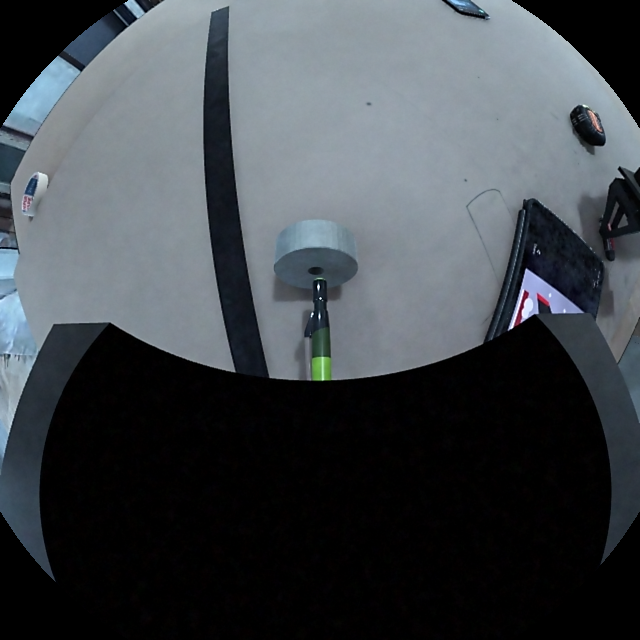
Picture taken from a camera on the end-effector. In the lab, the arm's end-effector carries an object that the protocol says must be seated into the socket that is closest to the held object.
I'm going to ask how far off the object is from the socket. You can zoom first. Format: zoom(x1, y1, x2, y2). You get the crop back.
zoom(270, 250, 370, 350)
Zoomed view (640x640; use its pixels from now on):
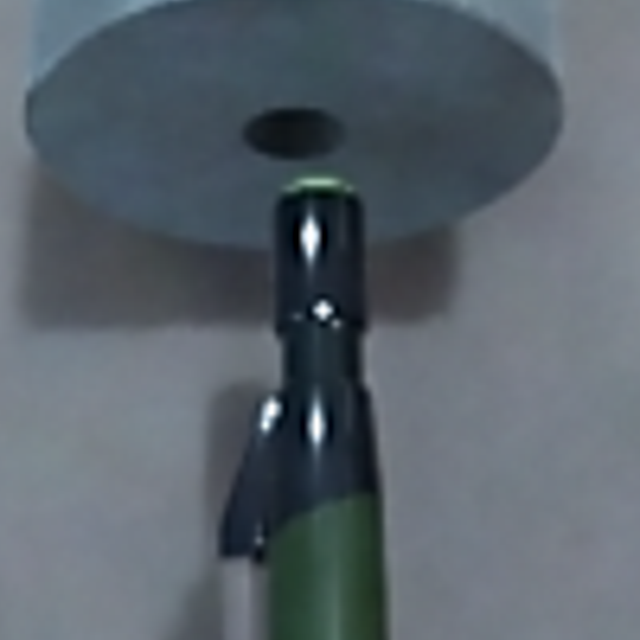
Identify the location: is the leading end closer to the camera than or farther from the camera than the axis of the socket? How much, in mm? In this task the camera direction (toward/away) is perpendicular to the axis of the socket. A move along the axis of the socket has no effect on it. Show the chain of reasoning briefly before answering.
Leading end at [318, 191], socket at [294, 134]
Gap along the axis ≈ 6.9 mm
Pushed straight in, it lands at [316, 133]
Its miss has a component of 0.2 px closer to the camera
Scale that way ≈ 4.7 px/mm
Offset = 0.2 / 4.7 = 0.0 mm
Answer: 0.0 mm
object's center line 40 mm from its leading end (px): [327, 569]
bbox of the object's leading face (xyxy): [278, 173, 357, 209]
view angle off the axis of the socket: 60 degrees
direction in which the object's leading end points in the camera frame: [-0.02, -0.95, 0.32]
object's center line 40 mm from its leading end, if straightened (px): [325, 570]
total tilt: 0 degrees
